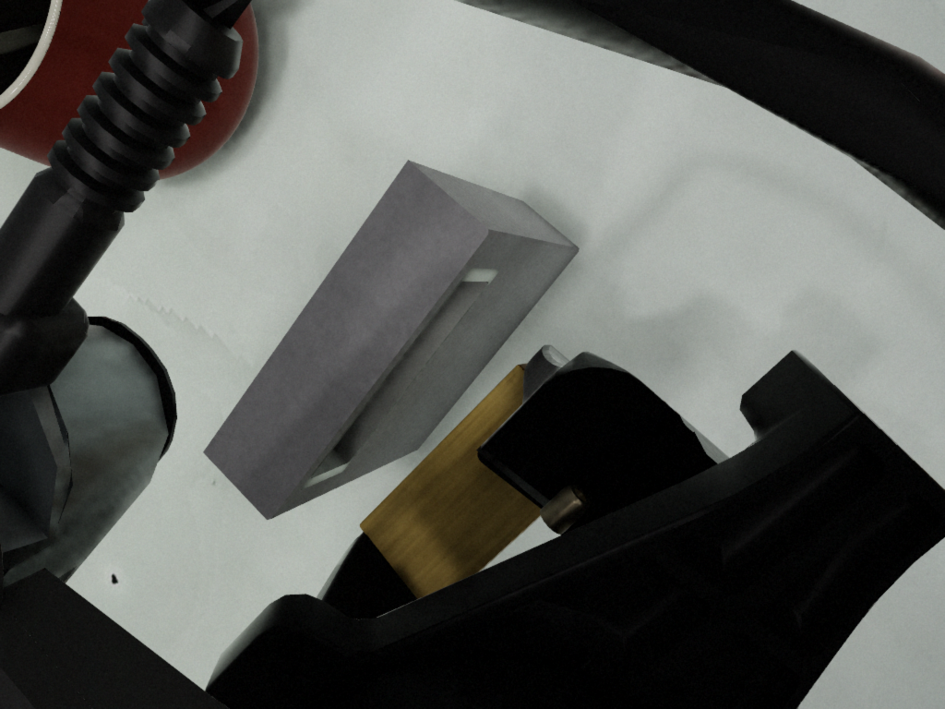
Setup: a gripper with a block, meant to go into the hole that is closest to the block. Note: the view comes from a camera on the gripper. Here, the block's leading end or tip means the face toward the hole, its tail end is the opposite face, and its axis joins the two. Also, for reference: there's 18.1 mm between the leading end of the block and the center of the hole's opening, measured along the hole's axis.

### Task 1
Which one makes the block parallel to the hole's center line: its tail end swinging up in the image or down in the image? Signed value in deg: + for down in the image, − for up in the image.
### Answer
-5
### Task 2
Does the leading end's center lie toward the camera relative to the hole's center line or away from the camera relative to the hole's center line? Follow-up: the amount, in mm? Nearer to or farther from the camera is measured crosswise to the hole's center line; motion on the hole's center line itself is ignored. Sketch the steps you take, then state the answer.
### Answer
Leading end at (446, 443), hole at (399, 380)
Gap along the axis ≈ 18.1 mm
Pushed straight in, it lands at (394, 393)
Its miss has a component of 4.9 px away from the camera
Scale that way ≈ 1.04 px/mm
Offset = 4.9 / 1.04 = 4.7 mm
Answer: 4.7 mm away
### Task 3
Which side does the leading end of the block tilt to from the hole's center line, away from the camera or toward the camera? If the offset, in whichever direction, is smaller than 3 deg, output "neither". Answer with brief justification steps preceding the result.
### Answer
If it were straight, the block would be seen about 81° from end-on
It's seen about 81° from end-on
Its tail end leans 81 - 81 = 0°
Answer: neither
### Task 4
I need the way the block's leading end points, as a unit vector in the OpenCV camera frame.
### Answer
[-0.65, -0.72, 0.22]
